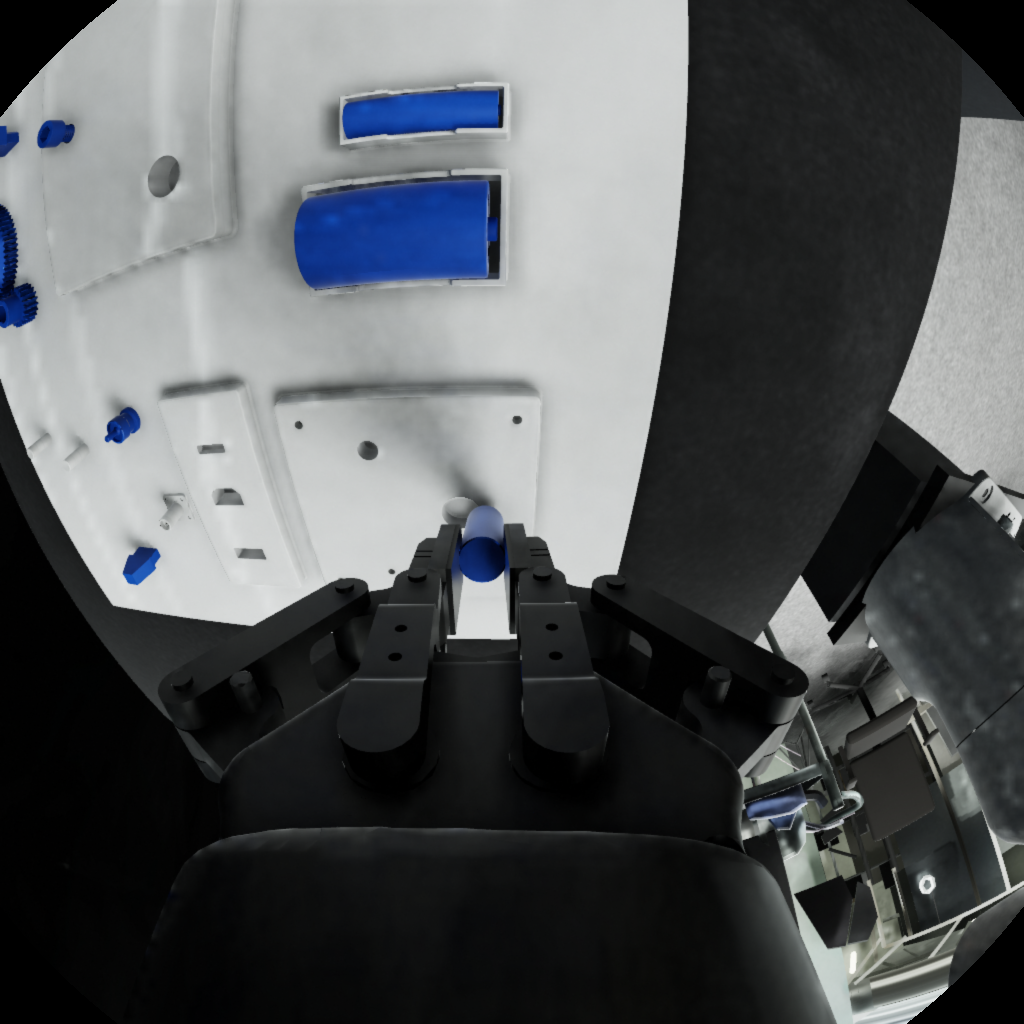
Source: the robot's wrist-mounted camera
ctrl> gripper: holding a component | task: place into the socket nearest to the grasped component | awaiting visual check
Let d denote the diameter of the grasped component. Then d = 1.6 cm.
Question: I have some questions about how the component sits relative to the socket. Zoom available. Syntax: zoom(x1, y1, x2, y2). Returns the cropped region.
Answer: zoom(370, 440, 600, 670)
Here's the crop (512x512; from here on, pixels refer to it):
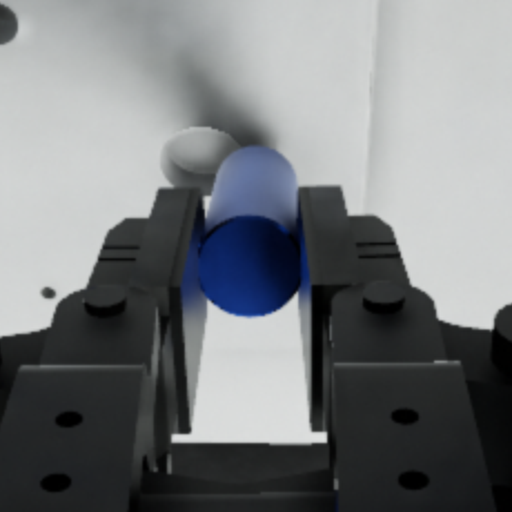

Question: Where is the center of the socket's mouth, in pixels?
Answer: (202, 162)

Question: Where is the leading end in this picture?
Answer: (256, 185)

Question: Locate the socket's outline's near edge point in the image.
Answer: (204, 127)

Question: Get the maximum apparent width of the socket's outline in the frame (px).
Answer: 86 px

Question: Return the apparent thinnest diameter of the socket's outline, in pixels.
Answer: 68 px

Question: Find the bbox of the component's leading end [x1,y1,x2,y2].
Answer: [215, 145, 297, 224]

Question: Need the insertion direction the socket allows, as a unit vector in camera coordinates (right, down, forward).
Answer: [-0.02, -0.60, 0.80]

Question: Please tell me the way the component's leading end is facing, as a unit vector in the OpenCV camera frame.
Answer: [-0.04, -0.22, 0.97]

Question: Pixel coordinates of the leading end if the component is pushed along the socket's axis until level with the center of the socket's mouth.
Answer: (257, 165)

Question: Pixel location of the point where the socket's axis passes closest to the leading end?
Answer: (200, 183)

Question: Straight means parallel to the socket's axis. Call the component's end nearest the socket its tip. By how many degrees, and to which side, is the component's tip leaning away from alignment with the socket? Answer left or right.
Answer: 2 degrees, right

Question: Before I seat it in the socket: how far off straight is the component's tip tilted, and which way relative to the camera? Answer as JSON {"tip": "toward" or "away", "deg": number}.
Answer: {"tip": "away", "deg": 24}

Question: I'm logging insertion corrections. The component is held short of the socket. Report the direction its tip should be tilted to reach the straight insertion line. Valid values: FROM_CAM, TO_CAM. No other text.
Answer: TO_CAM
